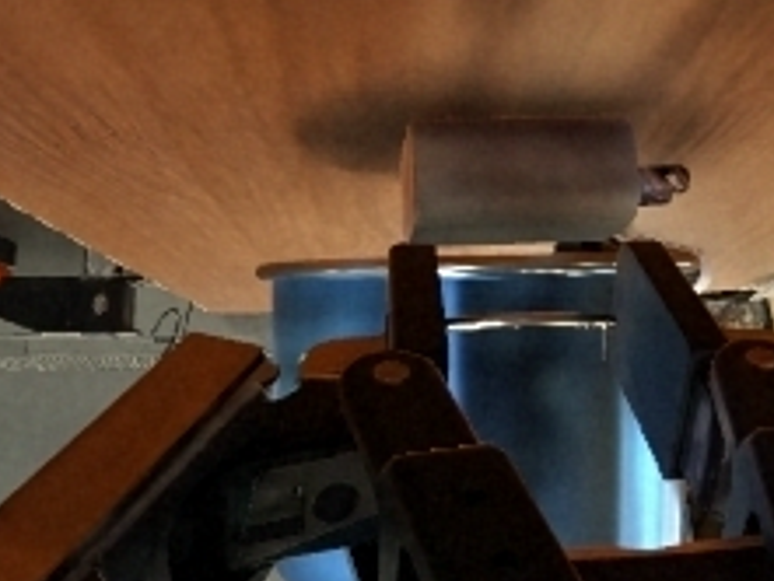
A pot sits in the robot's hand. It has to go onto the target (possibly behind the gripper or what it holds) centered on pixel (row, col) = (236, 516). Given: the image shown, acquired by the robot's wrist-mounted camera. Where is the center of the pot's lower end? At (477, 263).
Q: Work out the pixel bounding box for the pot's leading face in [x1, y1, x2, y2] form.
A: [255, 251, 700, 271]
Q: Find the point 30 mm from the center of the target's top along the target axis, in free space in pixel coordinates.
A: (522, 374)
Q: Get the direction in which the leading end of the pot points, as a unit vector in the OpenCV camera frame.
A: [0.00, -0.98, 0.19]
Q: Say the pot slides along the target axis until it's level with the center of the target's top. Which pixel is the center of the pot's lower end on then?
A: (476, 240)
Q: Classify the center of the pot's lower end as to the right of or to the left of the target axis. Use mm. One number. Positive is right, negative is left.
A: -8.7
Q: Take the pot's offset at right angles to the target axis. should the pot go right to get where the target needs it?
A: yes
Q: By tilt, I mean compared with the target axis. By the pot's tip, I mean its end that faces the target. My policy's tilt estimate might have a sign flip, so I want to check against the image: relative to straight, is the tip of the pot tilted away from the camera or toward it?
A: The tip is tilted toward the camera.
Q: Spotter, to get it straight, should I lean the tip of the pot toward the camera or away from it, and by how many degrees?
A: Away from the camera, 6°
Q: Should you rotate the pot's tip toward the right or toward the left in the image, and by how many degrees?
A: Toward the left, 2°
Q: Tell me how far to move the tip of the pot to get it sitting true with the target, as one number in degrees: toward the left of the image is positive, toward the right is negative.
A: 2°
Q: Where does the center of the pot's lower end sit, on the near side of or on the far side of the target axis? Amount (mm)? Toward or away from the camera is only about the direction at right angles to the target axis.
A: Can't tell exactly from this view: somewhere between 14.0 mm to the near side and 6.0 mm to the far side. A closer look or another angle would help.
